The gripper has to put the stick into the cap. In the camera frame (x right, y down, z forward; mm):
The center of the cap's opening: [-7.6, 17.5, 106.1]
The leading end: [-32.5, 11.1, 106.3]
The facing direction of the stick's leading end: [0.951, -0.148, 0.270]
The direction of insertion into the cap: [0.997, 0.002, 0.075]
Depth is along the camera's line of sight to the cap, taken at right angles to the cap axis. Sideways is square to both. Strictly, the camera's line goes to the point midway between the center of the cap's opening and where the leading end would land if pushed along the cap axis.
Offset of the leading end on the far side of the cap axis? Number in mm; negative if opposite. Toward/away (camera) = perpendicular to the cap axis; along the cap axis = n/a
1
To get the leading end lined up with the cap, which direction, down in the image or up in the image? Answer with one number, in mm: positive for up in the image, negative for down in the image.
-7
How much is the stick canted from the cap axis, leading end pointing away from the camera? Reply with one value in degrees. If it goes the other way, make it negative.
10
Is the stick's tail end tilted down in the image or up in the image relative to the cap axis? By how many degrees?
10° down
